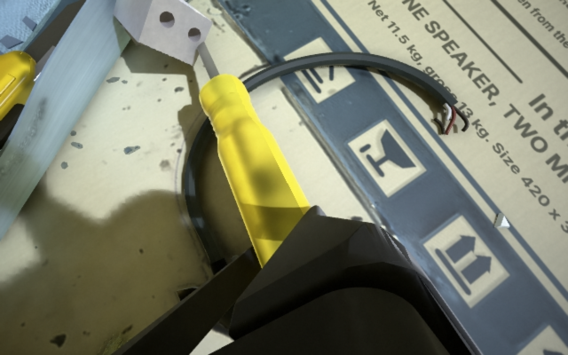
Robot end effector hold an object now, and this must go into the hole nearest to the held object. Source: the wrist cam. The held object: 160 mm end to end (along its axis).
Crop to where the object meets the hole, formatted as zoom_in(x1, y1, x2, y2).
zoom_in(160, 0, 260, 100)
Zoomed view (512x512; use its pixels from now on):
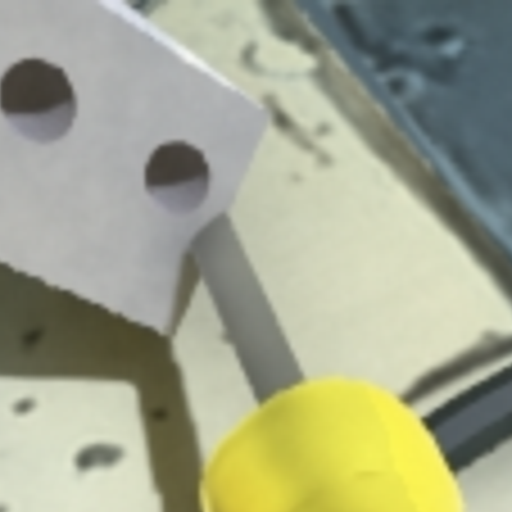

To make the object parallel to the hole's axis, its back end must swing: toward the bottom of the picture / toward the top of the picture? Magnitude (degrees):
up, 15°

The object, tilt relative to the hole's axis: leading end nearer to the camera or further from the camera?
further

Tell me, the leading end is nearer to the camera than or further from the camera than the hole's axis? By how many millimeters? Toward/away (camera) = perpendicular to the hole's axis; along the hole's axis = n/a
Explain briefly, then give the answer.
Leading end at (207, 228), hole at (178, 178)
Gap along the axis ≈ 3.1 mm
Pushed straight in, it lands at (195, 217)
Its miss has a component of 36.7 px further from the camera
Scale that way ≈ 8.12 px/mm
Offset = 36.7 / 8.12 = 4.5 mm
Answer: further, 4.5 mm

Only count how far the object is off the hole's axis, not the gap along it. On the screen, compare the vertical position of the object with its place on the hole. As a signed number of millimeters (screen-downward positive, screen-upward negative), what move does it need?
-2.2 mm

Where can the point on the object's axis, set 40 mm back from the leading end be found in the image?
(302, 436)

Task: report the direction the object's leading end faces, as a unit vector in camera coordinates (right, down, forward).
[-0.41, -0.81, 0.42]

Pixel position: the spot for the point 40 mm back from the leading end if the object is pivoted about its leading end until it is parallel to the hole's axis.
(377, 377)

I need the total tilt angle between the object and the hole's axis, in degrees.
15°
